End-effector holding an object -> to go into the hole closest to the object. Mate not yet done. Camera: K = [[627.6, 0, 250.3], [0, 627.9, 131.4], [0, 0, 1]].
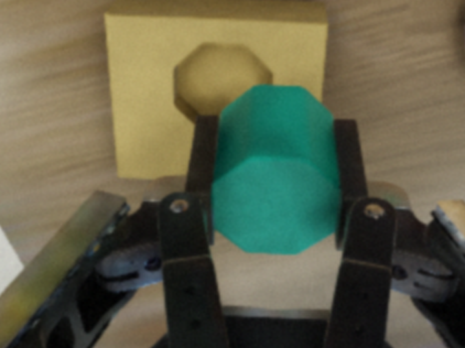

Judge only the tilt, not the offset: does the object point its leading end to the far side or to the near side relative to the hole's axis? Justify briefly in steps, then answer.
Leading end at x=275, y=131
30 mm back along its center line: x=275, y=187
If it were straight, that would be at x=273, y=177
The difference has a component of 9.5 px to the far side
At about 2.85 px/mm, that's 9.5 / 2.85 = 3.3 mm
Its tail end leans asin(3.3 / 30) = 6° that way, so its leading end points to the near side
Final answer: Near side

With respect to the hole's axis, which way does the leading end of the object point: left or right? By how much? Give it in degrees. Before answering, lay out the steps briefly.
Leading end at x=275, y=131
30 mm back along its center line: x=275, y=187
If it were straight, that would be at x=273, y=177
The difference has a component of 2.9 px right
At about 3.34 px/mm, that's 2.9 / 3.34 = 0.9 mm
Its tail end leans asin(0.9 / 30) = 2° that way, so its leading end points left
Final answer: 2° left
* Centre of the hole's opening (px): x=222, y=89
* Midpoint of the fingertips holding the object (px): x=276, y=138
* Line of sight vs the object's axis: 34°
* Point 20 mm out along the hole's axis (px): x=217, y=111
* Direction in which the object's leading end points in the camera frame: [0.04, -0.56, 0.83]
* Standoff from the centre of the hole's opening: 33.8 mm
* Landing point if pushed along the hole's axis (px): x=277, y=91
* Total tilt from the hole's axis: 7°
